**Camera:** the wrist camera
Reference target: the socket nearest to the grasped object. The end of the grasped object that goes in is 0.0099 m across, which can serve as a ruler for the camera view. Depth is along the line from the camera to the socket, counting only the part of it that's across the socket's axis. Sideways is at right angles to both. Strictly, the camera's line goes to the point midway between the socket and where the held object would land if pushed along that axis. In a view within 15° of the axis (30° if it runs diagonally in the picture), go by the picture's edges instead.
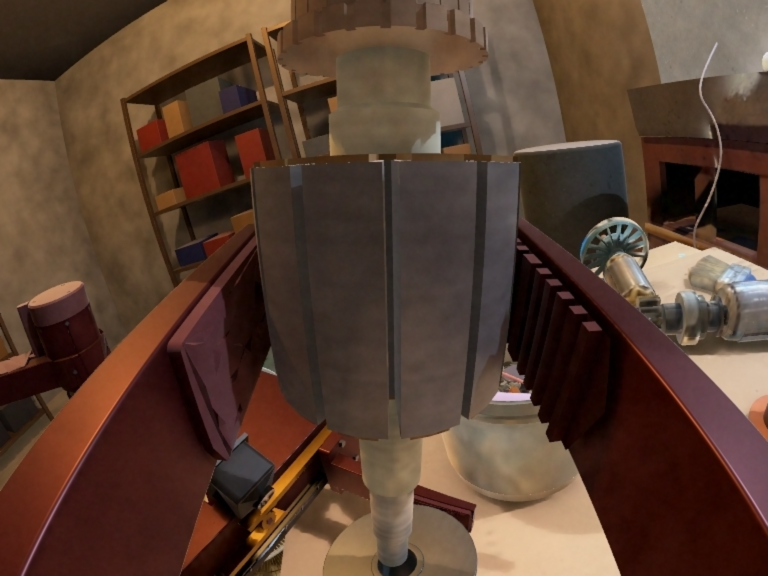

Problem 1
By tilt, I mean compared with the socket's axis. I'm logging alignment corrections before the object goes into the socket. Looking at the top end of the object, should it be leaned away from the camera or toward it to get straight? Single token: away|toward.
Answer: away

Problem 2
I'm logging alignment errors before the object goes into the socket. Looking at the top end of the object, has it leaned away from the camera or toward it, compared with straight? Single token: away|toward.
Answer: toward

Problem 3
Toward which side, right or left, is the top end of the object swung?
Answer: right

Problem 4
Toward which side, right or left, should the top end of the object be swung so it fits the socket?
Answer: left
